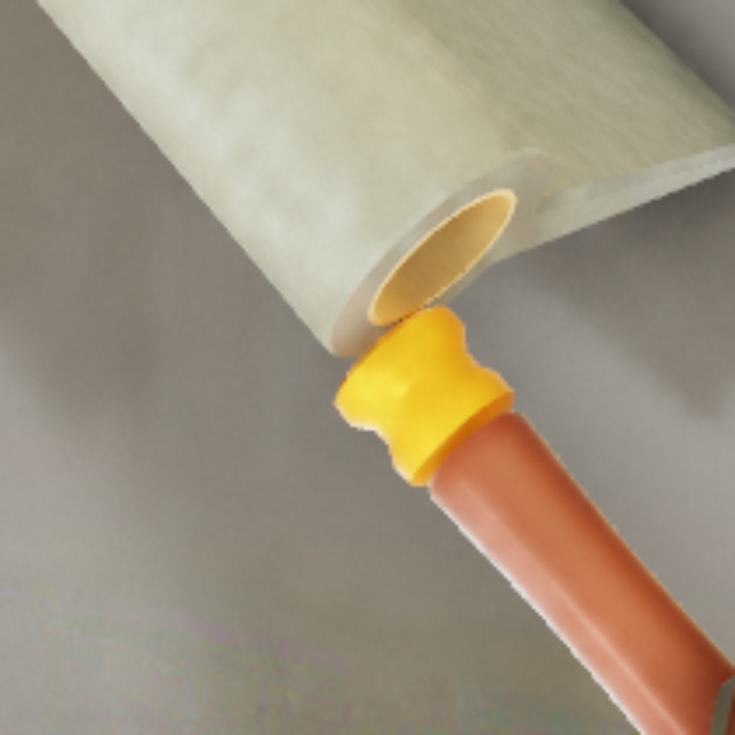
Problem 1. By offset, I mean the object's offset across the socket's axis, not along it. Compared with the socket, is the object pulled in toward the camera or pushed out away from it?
Pushed out
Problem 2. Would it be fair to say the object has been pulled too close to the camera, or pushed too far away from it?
pushed
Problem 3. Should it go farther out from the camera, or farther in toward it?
Farther in toward the camera, 4.6 mm.
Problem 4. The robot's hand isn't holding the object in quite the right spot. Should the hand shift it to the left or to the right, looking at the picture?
It should shift it to the right.
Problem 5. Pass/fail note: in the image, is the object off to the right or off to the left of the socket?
Off to the left
